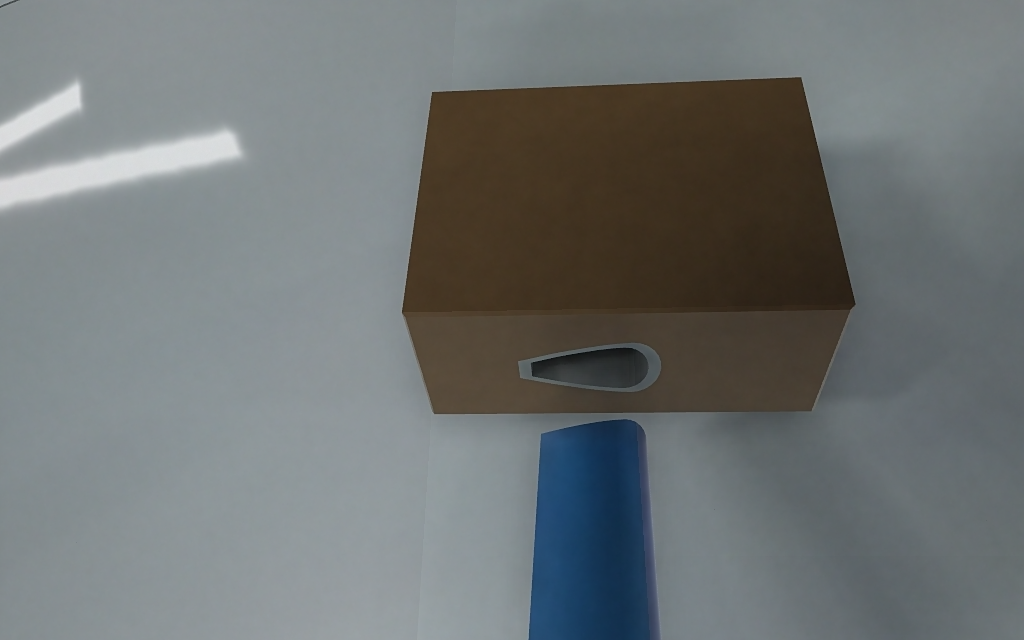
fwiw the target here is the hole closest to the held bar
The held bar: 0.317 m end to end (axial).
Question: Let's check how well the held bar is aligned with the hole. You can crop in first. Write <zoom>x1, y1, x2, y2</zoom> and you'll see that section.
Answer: <zoom>340, 180, 800, 640</zoom>
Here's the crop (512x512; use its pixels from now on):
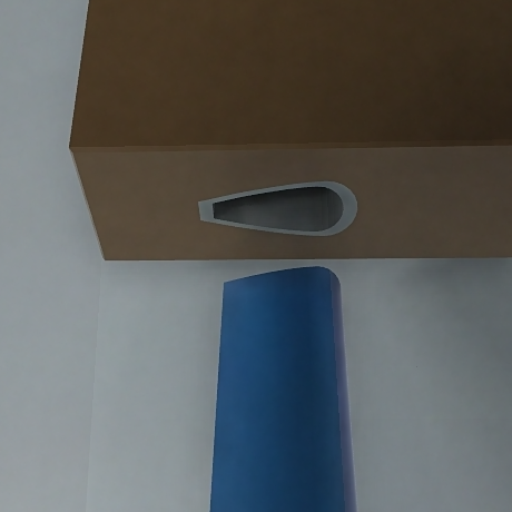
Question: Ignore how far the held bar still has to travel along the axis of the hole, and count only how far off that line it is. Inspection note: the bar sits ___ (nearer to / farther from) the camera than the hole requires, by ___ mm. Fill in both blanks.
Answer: Farther from, 1.6 mm
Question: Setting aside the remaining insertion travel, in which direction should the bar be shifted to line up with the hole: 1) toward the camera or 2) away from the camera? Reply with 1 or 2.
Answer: 1
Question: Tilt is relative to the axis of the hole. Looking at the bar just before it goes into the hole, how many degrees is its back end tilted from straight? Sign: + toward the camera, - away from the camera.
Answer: +17°
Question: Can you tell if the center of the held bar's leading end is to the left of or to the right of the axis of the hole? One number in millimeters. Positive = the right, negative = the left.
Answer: 0.3
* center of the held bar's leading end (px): (282, 291)
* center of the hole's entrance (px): (277, 210)
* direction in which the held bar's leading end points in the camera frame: [0.07, -0.60, 0.80]
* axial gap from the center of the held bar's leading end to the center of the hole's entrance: 9.7 mm
